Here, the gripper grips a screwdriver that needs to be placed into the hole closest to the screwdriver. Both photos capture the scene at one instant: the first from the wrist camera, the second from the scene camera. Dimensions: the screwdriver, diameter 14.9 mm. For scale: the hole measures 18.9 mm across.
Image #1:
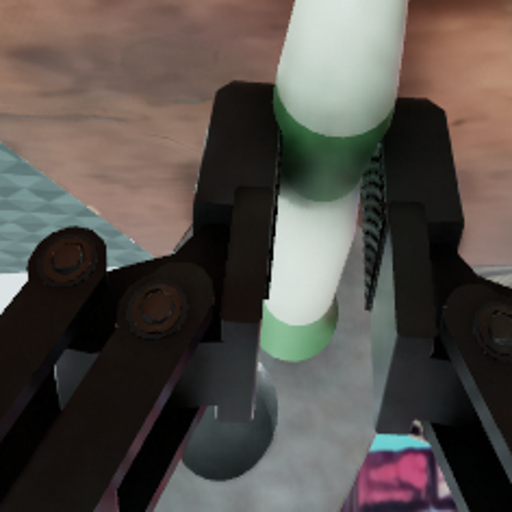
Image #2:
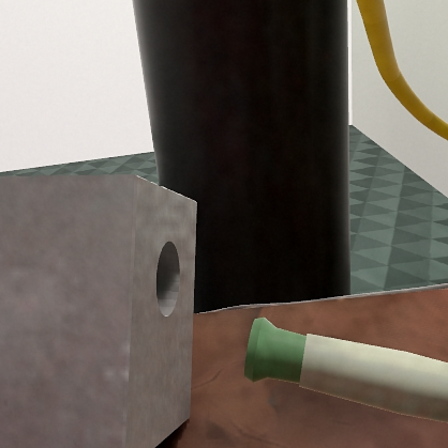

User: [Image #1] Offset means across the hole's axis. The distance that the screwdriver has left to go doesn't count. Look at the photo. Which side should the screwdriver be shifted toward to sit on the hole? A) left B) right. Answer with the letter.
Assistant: A
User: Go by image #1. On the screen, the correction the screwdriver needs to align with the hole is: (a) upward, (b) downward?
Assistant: (b) downward
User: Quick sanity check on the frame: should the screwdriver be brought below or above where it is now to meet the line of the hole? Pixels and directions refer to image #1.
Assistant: Below
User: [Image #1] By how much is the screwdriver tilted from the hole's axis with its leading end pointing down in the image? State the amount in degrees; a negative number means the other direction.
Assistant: +9
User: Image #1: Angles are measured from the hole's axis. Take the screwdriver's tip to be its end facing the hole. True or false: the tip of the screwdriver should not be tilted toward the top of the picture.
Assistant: False
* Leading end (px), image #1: [292, 315]
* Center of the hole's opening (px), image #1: [224, 412]
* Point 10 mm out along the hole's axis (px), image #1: [223, 404]
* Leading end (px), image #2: [250, 347]
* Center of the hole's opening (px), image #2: [168, 278]
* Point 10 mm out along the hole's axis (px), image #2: [206, 280]
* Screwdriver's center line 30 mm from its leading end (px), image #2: [388, 379]
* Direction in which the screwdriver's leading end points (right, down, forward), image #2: [-0.94, -0.14, 0.30]
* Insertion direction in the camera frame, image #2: [-0.94, 0.00, 0.34]
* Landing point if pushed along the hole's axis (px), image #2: [162, 339]
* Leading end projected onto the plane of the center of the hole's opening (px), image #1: [287, 342]
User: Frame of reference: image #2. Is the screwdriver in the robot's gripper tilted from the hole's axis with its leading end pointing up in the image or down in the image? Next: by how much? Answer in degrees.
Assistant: Up, 8°
